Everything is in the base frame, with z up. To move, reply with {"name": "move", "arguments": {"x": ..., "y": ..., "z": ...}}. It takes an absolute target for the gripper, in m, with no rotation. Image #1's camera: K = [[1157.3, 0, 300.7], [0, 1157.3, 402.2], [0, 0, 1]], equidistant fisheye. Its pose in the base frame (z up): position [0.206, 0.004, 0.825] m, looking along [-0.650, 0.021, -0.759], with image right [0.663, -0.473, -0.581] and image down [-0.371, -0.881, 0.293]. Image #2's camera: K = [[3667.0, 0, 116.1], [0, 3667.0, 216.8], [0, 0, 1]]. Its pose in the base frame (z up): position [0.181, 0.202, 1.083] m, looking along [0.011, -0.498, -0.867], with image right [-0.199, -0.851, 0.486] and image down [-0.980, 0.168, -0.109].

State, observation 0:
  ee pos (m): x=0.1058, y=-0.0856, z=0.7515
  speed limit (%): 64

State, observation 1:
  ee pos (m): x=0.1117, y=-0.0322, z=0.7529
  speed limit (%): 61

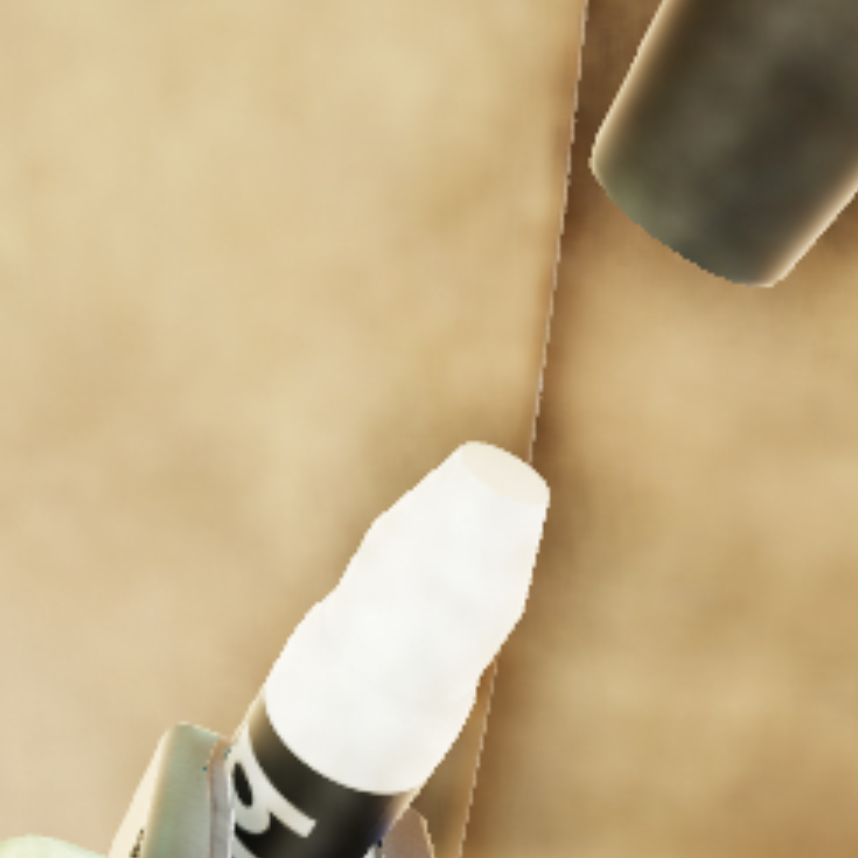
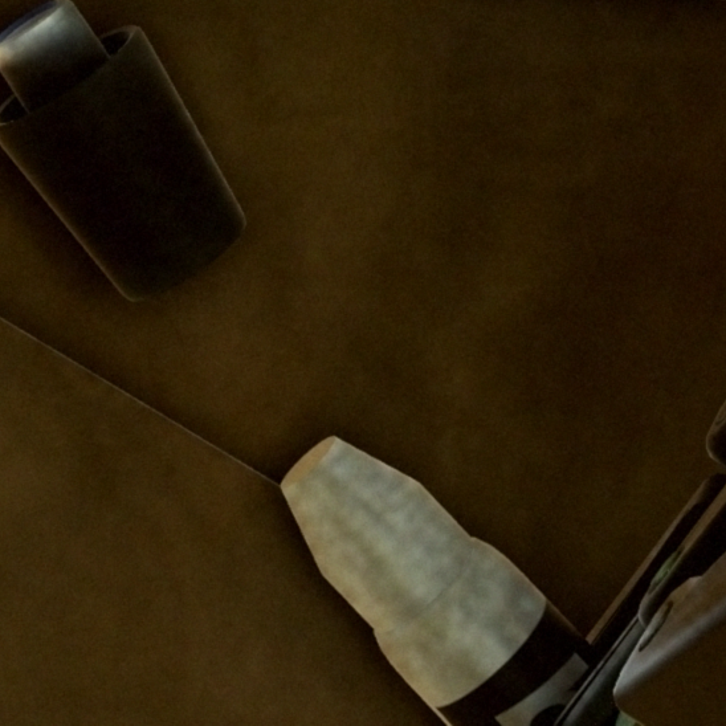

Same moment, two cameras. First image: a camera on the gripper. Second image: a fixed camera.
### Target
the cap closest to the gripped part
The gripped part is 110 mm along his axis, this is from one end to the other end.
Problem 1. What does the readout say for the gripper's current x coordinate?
0.1117 m
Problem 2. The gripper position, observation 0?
x=0.1058, y=-0.0856, z=0.7515
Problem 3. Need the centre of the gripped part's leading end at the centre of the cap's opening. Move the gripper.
{"name": "move", "arguments": {"x": 0.1359, "y": -0.0211, "z": 0.7550}}
